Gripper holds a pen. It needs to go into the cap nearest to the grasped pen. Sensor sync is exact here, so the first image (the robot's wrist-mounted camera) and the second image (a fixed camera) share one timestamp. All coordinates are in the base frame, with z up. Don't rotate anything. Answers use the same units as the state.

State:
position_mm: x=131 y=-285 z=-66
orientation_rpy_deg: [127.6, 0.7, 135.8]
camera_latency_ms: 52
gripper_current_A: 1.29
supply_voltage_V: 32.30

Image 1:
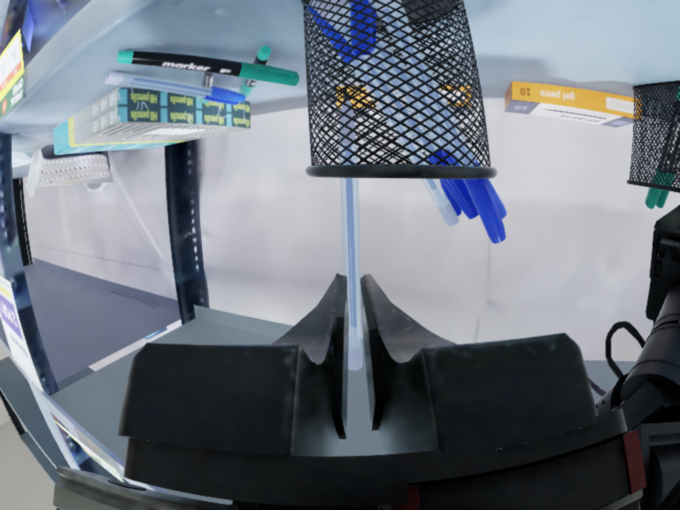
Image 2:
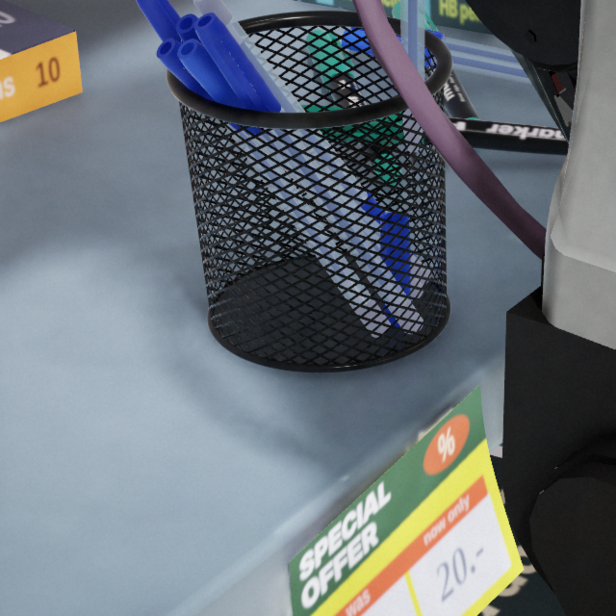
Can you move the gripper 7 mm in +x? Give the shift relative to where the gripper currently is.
x=7 y=0 z=0
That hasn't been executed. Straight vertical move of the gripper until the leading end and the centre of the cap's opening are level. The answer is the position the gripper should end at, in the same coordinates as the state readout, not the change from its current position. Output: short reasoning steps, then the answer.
Now at x=131 y=-285 z=-66
Move by x=0 y=0 z=-16
x: 131 + 0 = 131
y: -285 + 0 = -285
z: -66 - 16 = -82
Answer: x=131 y=-285 z=-82
